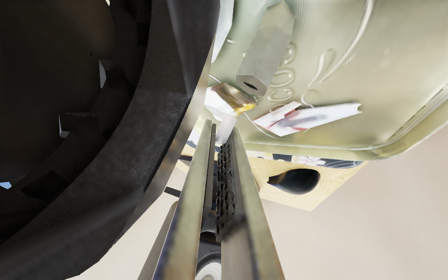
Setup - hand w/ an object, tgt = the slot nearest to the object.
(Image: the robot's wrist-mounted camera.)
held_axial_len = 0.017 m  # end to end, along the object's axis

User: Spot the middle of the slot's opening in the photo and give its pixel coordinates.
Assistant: [250, 86]
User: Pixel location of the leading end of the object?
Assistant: [231, 115]
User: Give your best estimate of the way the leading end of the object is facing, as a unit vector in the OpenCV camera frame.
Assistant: [0.41, -0.89, -0.20]
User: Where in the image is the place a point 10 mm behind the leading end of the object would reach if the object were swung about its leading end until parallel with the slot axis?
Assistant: [222, 132]
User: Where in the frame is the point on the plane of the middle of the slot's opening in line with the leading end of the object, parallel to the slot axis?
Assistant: [245, 86]
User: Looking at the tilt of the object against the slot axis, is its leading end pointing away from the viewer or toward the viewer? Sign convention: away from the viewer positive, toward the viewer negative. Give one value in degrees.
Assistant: -14
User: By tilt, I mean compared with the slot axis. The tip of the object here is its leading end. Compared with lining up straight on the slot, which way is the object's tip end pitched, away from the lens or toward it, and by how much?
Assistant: Toward the lens, 14°
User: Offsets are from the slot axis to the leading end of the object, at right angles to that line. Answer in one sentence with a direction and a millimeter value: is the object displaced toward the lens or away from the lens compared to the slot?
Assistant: It is displaced 3.2 mm away from the lens.
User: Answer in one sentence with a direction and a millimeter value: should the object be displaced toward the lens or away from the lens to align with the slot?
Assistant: It should be displaced 3.2 mm toward the lens.
